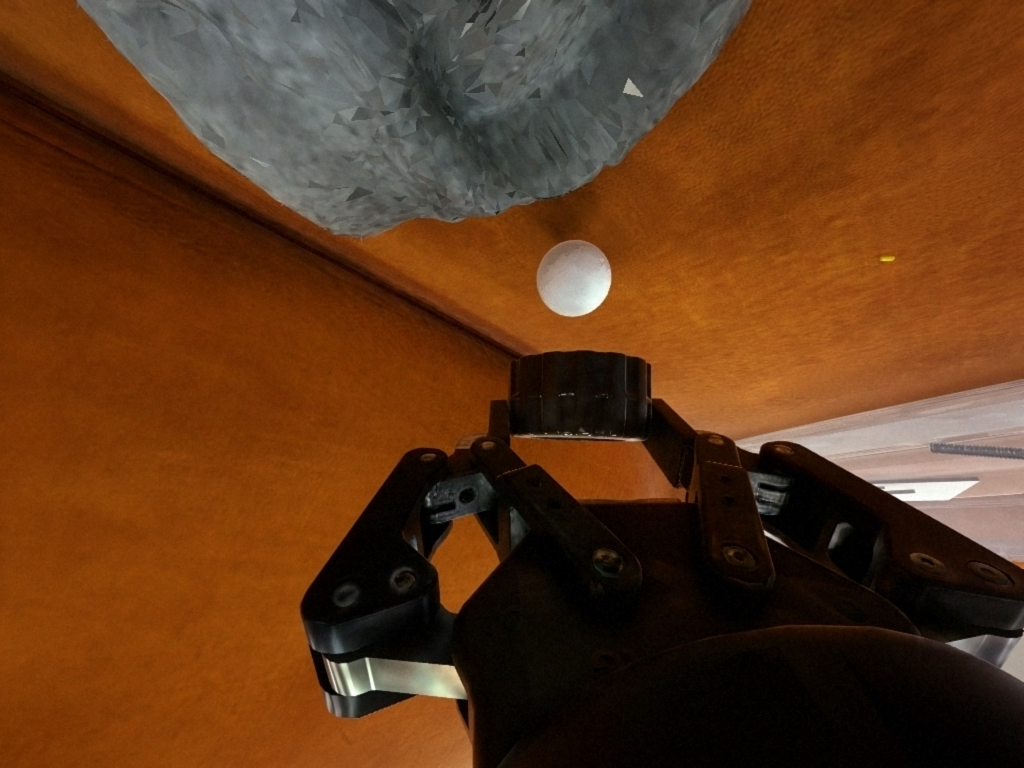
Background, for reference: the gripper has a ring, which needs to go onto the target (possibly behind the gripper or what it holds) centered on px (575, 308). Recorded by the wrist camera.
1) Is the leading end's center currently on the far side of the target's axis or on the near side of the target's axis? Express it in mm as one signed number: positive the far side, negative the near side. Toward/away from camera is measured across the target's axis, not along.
-3
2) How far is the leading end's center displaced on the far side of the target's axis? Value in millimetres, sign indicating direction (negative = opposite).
-3
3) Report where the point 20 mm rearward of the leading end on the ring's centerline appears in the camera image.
(576, 412)
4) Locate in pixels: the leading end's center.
(577, 367)
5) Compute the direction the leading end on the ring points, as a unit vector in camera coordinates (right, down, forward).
[0.04, -0.98, 0.17]
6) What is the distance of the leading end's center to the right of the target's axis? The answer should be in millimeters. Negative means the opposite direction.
-1
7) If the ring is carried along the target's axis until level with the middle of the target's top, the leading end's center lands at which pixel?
(573, 305)
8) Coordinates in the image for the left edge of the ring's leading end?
(509, 367)
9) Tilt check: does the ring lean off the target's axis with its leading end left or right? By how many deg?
4° right
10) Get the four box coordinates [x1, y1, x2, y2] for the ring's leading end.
[508, 348, 651, 380]
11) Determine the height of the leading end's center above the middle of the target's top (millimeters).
34
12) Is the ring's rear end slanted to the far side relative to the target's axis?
Yes
